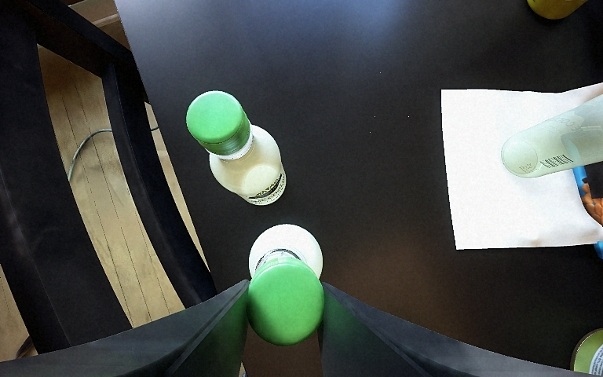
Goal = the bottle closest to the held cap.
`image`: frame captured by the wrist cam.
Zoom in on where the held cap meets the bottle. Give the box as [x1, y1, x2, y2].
[220, 230, 360, 370]
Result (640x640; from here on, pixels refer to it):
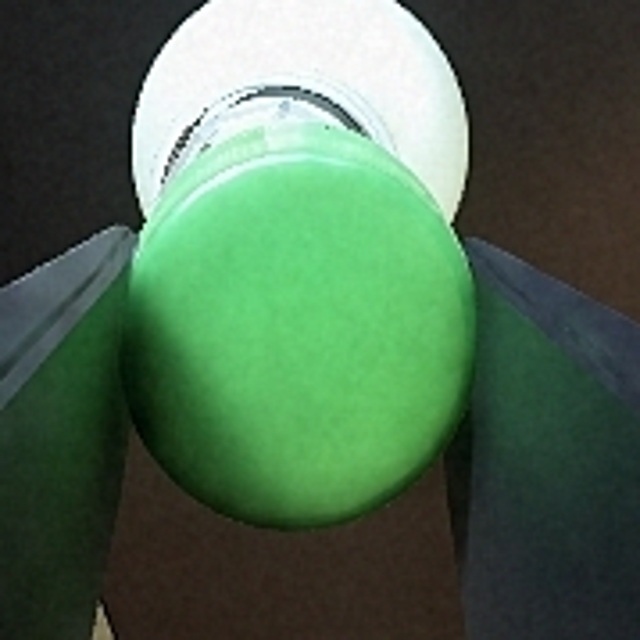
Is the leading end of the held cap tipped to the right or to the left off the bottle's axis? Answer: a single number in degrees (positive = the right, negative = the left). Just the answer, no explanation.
-5
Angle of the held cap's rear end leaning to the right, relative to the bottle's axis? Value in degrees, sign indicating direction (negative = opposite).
5
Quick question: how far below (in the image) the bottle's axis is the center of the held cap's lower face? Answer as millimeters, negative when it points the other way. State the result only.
2.8
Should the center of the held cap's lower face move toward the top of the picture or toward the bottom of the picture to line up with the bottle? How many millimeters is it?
2.8 mm up
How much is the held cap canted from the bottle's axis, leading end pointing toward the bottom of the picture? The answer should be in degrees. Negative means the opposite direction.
0
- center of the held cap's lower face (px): (294, 284)
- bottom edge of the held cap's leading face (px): (293, 455)
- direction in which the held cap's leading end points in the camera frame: [-0.09, 0.15, 0.99]
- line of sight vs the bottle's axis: 10°
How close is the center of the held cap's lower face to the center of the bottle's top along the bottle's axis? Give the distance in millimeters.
Unclear from nearly end-on: about 9 to 22 mm. A side view would settle it.
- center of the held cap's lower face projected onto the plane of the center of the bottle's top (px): (301, 257)
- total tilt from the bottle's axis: 5°
